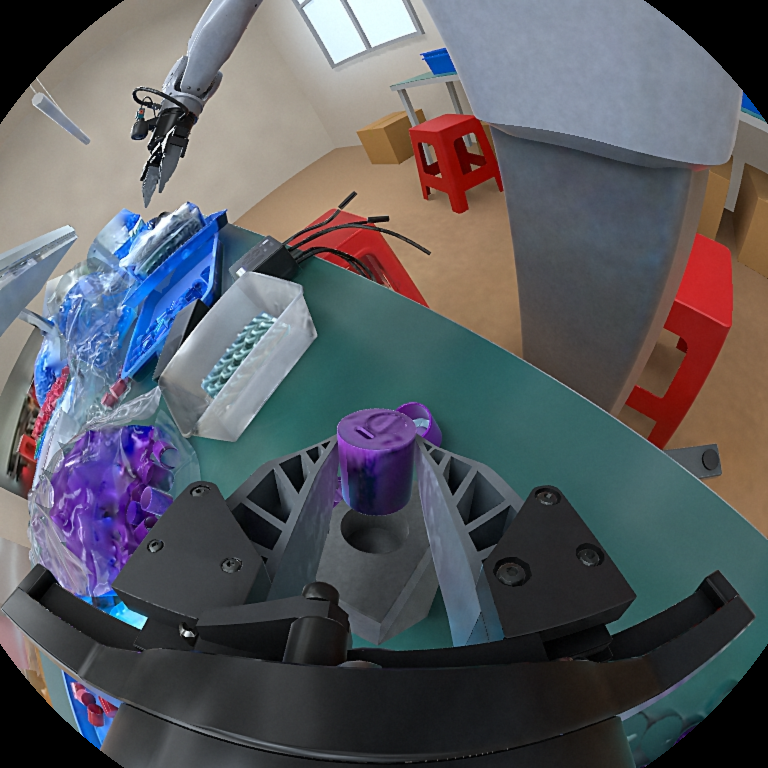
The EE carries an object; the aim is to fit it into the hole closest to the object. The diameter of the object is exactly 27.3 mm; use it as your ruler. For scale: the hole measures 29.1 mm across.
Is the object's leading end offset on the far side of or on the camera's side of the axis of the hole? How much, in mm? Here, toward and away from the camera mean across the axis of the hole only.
2.4 mm to the far side
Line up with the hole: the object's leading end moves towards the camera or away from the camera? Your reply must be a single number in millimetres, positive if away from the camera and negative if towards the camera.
-2.4
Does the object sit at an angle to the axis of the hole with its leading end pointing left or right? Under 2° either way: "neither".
Right
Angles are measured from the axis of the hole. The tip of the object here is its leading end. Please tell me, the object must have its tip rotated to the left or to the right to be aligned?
To the left.
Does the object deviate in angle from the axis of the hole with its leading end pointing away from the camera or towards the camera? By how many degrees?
0.0°
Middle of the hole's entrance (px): [374, 526]
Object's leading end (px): [377, 491]
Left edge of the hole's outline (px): [340, 523]
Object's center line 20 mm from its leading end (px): [376, 450]
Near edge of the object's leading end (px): [375, 516]
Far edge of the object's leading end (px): [378, 469]
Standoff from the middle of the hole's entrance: 19.0 mm
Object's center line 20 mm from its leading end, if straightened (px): [379, 450]
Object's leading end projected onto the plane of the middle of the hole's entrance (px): [375, 522]
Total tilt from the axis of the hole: 3.0°
